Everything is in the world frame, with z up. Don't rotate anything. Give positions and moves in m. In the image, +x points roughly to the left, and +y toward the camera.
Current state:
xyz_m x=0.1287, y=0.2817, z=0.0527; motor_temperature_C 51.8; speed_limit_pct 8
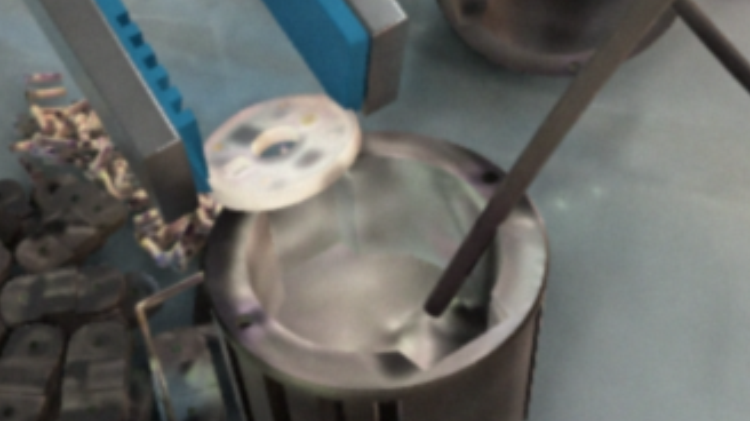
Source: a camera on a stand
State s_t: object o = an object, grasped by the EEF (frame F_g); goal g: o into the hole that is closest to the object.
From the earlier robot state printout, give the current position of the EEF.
x=0.1287, y=0.2817, z=0.0527
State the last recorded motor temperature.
51.8 C
